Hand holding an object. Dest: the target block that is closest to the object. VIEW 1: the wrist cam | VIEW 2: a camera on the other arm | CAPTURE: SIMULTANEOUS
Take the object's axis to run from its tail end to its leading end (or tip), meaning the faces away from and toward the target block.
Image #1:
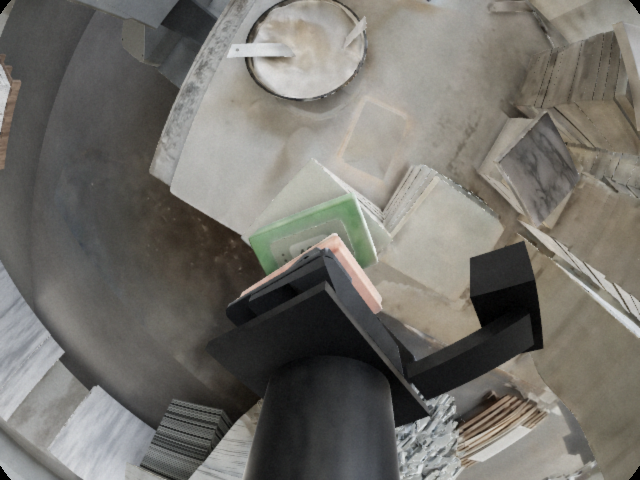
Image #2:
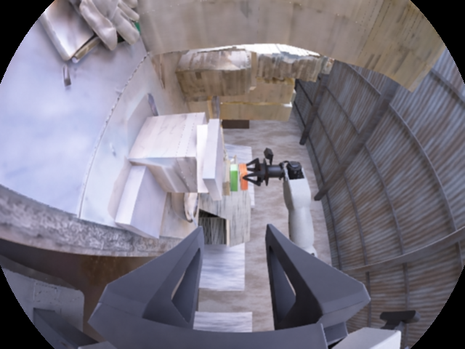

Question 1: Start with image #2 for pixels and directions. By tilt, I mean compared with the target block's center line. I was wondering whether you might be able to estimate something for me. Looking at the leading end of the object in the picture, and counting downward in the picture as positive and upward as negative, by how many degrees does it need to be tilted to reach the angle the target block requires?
-6°

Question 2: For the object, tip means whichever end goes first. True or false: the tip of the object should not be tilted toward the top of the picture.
False

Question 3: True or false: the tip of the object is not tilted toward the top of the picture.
True

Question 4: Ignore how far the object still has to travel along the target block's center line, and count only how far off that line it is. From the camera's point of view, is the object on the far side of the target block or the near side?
The far side

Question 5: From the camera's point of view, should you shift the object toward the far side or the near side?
The near side

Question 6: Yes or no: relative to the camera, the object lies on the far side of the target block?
Yes
